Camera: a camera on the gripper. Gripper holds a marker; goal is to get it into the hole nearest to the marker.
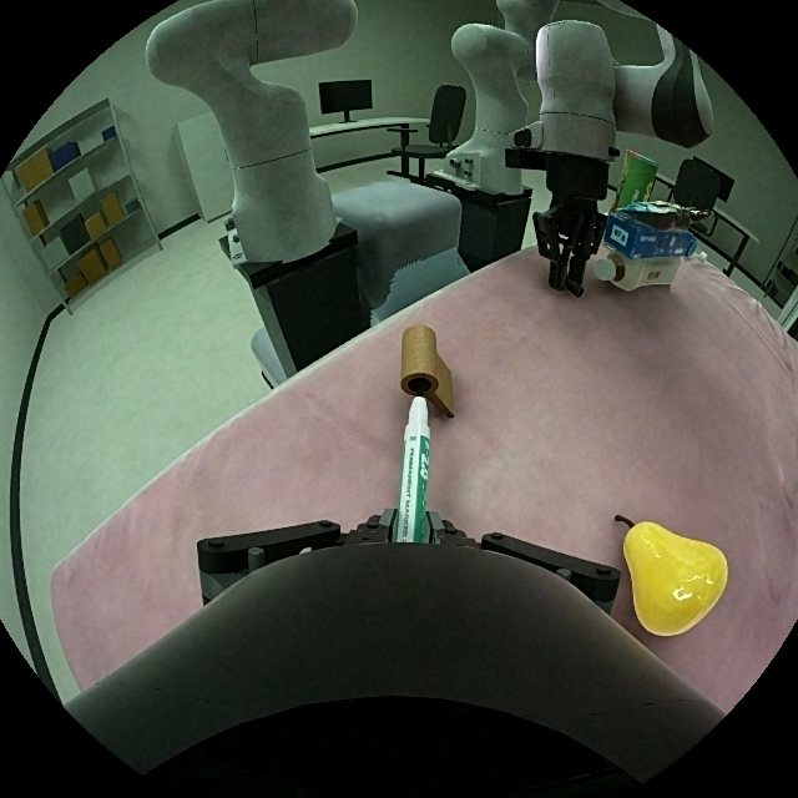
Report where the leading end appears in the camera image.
(420, 389)
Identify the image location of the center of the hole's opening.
(419, 385)
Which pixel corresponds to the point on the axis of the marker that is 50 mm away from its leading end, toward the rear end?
(415, 456)
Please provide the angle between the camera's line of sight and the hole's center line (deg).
52°
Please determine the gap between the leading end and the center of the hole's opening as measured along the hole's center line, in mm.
2.3 mm
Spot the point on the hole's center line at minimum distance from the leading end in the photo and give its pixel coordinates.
(419, 387)
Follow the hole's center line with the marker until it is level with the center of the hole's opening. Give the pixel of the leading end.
(420, 386)
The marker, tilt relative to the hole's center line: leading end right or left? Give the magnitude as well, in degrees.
right, 3°
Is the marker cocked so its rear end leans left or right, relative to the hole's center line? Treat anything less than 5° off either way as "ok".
ok
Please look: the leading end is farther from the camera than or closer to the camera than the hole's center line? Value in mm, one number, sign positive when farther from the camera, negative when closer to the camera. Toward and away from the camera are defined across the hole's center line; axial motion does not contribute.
+1.6
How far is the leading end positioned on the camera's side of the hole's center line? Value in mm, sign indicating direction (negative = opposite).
-1.6
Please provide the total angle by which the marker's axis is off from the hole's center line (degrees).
3°
